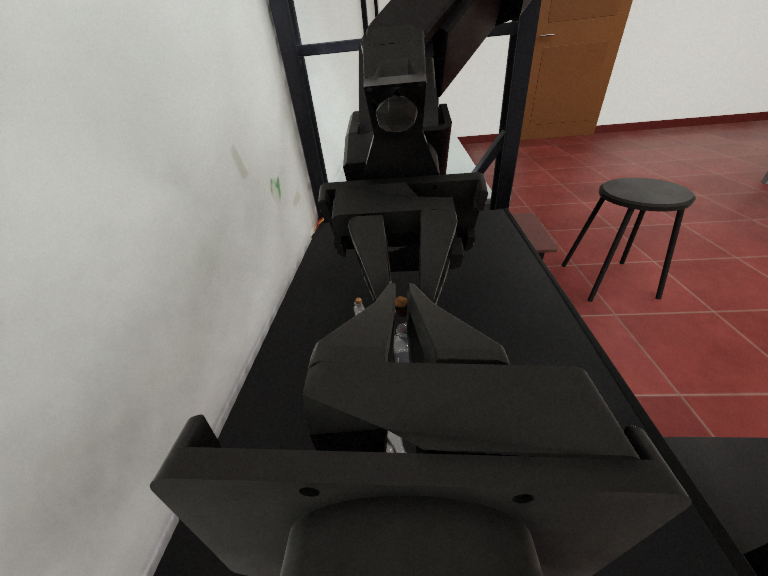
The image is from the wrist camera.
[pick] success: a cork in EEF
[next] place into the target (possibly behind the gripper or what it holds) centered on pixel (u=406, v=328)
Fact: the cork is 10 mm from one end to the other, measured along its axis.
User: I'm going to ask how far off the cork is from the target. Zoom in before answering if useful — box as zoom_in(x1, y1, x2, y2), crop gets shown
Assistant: zoom_in(350, 250, 450, 350)
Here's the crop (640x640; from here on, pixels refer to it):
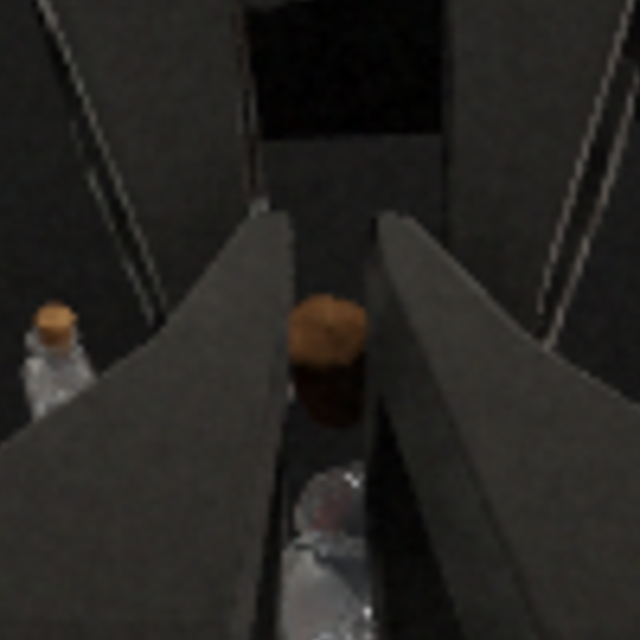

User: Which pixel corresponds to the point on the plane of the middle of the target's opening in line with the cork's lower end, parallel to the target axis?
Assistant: x=343, y=461

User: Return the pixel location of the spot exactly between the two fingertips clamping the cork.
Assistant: x=326, y=282

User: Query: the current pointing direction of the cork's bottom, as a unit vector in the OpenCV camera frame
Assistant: [0.18, 0.69, 0.70]

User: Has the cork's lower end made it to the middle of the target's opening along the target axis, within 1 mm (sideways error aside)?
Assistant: no

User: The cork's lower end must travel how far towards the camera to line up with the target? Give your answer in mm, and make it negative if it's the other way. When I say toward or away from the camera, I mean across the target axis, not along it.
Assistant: 5.3

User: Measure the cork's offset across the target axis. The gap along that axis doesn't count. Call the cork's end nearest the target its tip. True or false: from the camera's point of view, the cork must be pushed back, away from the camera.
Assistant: False

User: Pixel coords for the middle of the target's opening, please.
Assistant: x=358, y=505

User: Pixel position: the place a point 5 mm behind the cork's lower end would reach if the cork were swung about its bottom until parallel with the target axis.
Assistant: x=336, y=362

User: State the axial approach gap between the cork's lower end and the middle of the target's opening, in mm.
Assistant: 5.9 mm

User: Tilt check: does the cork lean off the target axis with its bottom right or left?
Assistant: right

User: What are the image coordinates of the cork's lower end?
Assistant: x=339, y=408

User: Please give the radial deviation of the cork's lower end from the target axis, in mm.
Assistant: 5.4 mm
